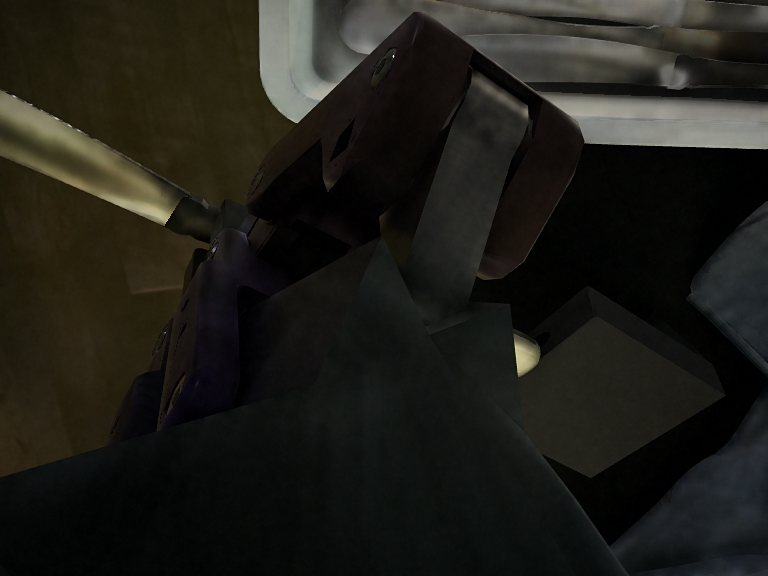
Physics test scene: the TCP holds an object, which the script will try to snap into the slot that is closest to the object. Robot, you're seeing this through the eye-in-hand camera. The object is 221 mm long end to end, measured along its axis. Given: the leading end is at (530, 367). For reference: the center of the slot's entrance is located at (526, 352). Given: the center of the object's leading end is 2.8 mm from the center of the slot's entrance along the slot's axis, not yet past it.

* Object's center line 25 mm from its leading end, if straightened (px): (469, 333)
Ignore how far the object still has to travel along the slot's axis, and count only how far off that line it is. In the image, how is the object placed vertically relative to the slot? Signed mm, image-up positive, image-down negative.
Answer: -3.6 mm
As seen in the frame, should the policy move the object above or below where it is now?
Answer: Above
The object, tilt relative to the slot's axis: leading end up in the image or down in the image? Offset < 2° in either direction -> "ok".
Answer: Up
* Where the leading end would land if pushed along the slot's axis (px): (537, 371)
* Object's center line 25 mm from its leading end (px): (470, 340)
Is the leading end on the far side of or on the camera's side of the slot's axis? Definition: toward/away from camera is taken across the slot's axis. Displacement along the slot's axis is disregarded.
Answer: Camera's side
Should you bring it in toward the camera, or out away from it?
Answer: Out away from it
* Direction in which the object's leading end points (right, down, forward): [0.81, 0.37, 0.46]
